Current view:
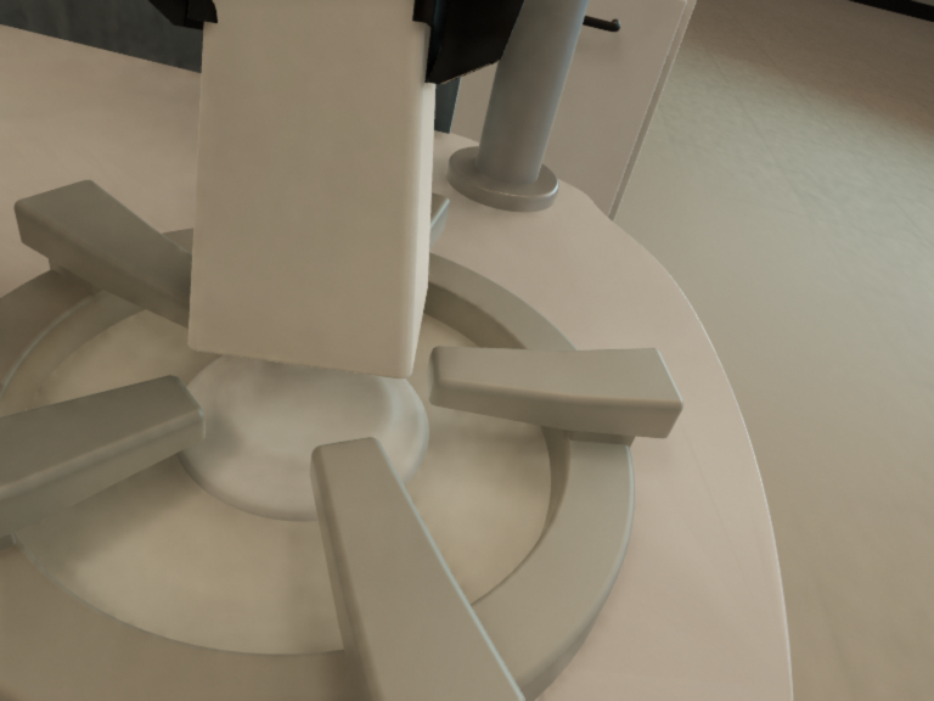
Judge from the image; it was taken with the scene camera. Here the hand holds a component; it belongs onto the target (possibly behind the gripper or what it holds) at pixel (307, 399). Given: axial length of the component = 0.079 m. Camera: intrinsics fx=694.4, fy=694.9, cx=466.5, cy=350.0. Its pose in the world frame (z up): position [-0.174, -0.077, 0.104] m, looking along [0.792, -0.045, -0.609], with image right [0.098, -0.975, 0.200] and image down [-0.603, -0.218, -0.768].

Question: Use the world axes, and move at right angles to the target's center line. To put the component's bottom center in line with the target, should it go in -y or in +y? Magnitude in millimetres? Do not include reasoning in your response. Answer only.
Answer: 0 mm

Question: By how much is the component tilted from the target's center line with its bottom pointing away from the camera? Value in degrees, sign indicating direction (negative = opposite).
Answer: -7.7

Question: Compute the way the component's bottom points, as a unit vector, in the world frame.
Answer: [-0.12, -0.07, -0.99]

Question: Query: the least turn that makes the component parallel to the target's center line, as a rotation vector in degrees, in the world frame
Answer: [4, -7, 0]

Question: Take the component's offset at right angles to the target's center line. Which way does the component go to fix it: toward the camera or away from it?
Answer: Toward the camera, 4 mm.

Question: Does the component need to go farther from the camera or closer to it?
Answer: Closer to the camera, by 4 mm.

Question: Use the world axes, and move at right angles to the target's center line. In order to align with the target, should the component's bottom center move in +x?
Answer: No

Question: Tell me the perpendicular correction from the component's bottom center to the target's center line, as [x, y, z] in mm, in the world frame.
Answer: [-4.6, 0.3, 0.0]
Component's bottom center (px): (321, 314)
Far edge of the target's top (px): (313, 342)
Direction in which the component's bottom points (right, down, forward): [-0.14, 0.85, 0.51]
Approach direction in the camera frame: [-0.20, 0.77, 0.61]
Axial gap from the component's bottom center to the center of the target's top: 17 mm
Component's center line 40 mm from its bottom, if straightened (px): (341, 96)
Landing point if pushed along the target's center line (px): (315, 384)
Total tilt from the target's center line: 8.0 deg
